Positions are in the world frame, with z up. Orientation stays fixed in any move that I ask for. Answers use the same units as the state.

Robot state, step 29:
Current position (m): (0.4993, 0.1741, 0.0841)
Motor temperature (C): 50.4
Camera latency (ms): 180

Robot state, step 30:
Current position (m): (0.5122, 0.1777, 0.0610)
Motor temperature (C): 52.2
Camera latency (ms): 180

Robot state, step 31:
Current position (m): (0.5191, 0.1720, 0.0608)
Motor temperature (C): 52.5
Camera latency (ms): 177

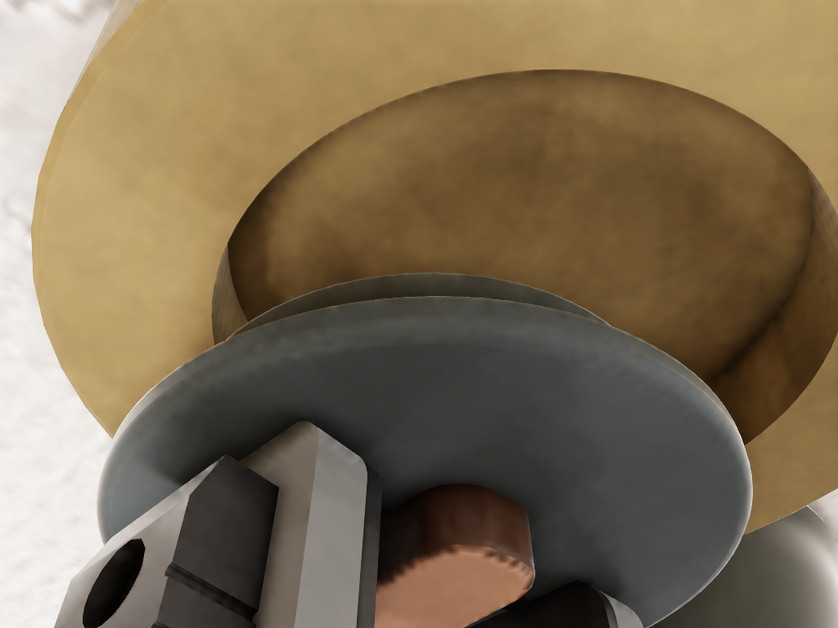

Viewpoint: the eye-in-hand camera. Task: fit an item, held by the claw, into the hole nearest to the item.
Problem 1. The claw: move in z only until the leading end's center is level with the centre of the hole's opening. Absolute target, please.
(0.5191, 0.1720, 0.0523)
